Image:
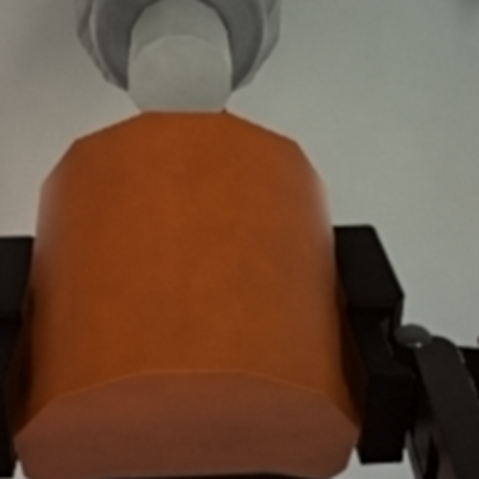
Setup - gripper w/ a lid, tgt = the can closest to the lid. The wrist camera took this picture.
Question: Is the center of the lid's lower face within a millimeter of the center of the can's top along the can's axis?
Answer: No
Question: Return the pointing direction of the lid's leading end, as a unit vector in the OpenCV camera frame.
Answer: [-0.05, -0.76, 0.64]
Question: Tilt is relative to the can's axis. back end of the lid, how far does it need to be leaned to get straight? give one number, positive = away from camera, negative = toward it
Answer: -19°
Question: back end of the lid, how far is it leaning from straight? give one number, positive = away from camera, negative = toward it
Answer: +19°
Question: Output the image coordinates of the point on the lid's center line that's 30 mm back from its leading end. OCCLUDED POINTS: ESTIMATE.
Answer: (187, 384)
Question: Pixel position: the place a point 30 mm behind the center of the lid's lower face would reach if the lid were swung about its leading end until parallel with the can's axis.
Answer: (187, 334)
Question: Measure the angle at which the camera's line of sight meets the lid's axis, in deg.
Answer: 51°
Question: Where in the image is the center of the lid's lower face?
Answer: (184, 207)
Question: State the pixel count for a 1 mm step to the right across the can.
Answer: 5.7
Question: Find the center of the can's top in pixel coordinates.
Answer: (180, 84)
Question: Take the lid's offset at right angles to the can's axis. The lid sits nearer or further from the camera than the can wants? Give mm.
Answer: Further, 6.7 mm.
